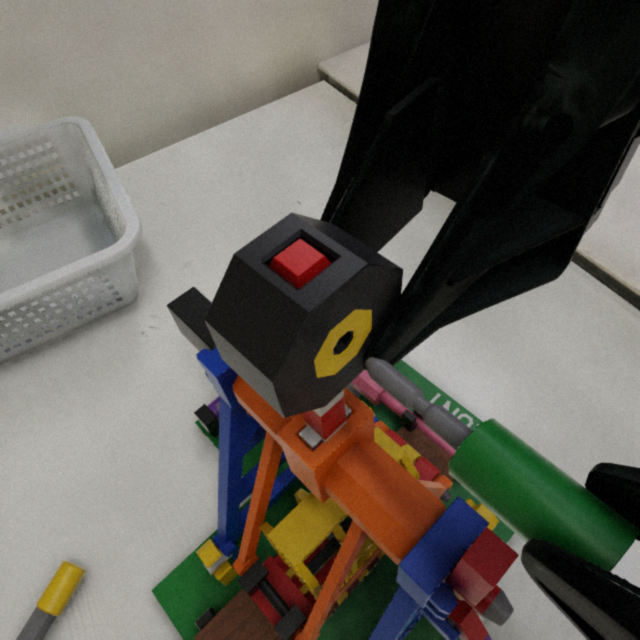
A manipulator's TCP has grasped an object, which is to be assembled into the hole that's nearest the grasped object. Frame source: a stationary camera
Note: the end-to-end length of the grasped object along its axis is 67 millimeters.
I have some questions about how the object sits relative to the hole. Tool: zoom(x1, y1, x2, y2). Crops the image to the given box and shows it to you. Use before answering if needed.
zoom(300, 280, 460, 440)
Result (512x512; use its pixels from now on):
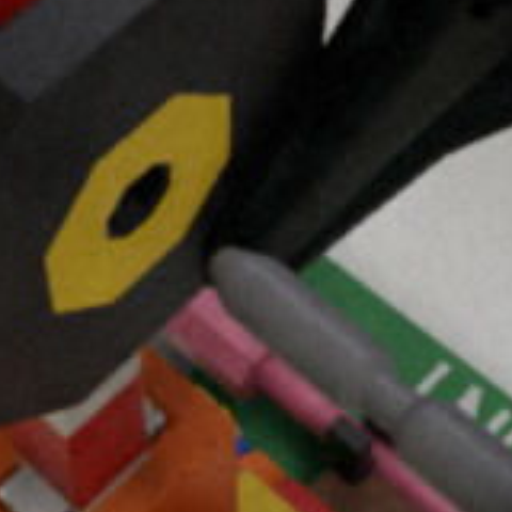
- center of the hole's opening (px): (141,203)
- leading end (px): (218,259)
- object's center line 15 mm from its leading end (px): (353,371)
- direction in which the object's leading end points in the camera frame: [-0.64, -0.53, 0.56]
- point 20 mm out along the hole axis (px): (324,345)
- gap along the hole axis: 8.7 mm
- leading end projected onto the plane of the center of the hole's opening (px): (140,199)
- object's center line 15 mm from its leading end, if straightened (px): (361,371)

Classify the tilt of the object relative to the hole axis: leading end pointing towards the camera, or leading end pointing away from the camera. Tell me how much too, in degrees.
7° away

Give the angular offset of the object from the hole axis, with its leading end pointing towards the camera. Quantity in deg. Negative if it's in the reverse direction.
-7
